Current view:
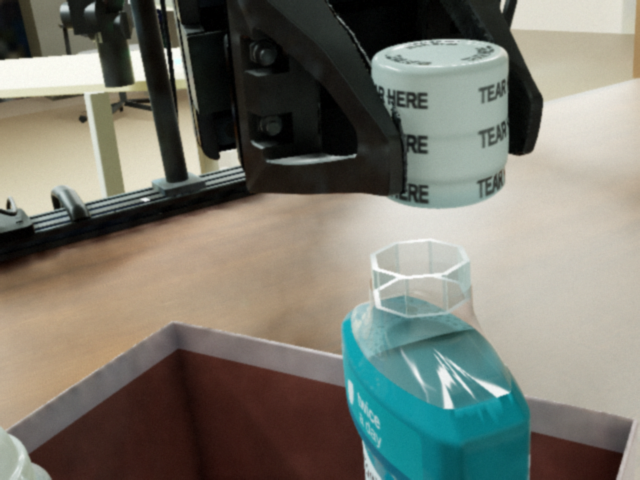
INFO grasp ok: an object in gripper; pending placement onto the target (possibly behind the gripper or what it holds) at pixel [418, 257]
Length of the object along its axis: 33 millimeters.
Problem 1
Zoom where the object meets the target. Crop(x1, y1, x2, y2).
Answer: crop(260, 30, 640, 410)
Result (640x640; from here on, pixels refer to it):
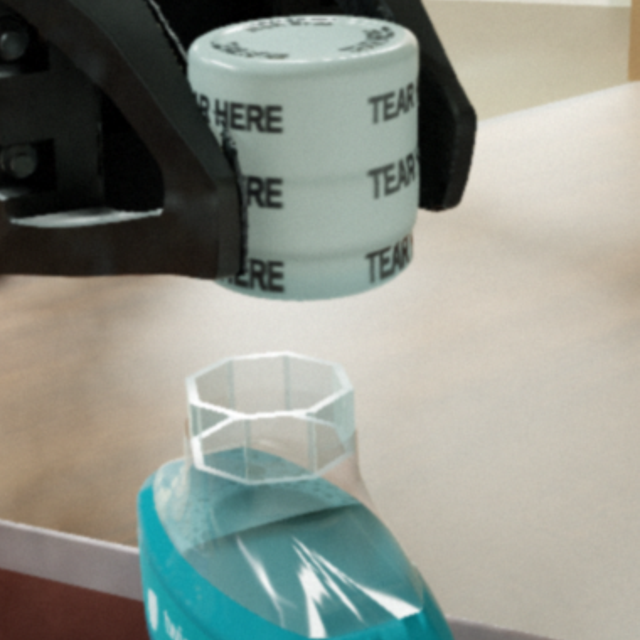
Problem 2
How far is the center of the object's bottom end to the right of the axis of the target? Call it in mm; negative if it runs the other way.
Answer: 6.0
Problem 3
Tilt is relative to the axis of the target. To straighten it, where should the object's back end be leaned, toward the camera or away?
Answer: It should be leaned away from the camera.
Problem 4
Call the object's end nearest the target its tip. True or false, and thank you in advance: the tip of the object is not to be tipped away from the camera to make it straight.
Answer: True
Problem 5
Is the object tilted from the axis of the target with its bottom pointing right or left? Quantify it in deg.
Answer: 1.8° left
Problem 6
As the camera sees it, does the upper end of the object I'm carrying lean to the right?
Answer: Yes
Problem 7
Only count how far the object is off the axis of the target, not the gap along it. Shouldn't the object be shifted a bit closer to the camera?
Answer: No
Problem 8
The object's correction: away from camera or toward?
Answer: Away from the camera.
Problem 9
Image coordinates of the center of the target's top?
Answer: (267, 383)
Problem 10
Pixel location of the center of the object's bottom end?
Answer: (301, 260)
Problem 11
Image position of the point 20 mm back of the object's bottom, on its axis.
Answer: (301, 127)
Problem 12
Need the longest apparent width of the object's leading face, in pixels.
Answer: 218
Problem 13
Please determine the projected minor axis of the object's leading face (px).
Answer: 82
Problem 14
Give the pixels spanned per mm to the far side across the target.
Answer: 2.5
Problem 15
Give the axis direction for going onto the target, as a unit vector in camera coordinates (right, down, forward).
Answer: [0.09, 0.93, 0.36]
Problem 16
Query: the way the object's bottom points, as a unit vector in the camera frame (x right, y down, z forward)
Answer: [0.07, 0.89, 0.44]
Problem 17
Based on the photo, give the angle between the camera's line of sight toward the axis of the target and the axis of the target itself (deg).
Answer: 66.9
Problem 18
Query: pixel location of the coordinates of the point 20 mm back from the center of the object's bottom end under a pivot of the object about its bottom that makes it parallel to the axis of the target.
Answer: (296, 125)
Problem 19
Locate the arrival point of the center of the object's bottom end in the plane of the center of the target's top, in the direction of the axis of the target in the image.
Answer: (306, 386)
